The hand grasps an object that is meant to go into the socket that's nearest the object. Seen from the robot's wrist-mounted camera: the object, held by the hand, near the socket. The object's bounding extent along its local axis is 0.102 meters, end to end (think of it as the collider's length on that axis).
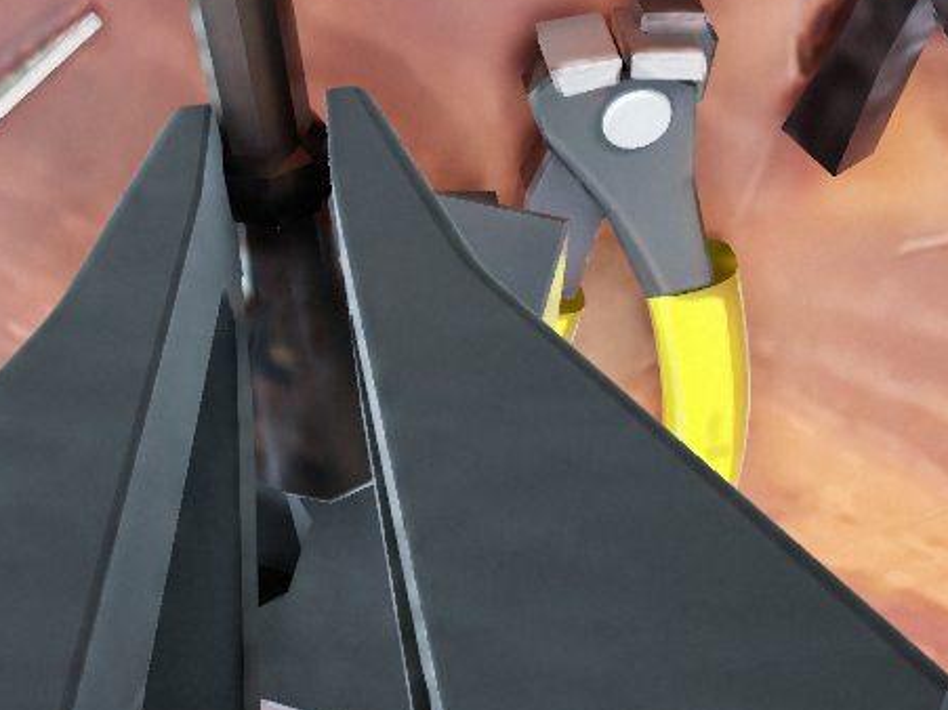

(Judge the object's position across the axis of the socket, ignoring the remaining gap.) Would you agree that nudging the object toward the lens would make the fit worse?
No

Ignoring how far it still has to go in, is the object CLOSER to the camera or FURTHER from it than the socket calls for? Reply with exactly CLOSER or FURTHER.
FURTHER

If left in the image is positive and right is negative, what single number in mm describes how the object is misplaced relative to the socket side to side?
-14 mm

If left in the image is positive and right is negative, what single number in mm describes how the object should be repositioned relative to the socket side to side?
+14 mm

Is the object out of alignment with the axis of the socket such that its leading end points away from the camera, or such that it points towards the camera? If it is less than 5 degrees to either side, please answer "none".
towards

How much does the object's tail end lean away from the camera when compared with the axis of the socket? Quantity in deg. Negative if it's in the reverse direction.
+17.5

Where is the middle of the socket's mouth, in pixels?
(212, 532)

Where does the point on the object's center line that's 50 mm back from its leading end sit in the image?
(246, 35)

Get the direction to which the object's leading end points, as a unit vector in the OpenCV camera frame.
[0.13, 0.68, 0.72]

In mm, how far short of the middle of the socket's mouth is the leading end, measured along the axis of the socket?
7 mm

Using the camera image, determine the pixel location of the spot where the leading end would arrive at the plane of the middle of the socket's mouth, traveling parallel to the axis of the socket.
(332, 481)

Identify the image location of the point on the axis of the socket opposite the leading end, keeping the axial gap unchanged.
(202, 507)

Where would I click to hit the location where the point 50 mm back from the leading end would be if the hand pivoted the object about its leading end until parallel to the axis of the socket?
(275, 179)
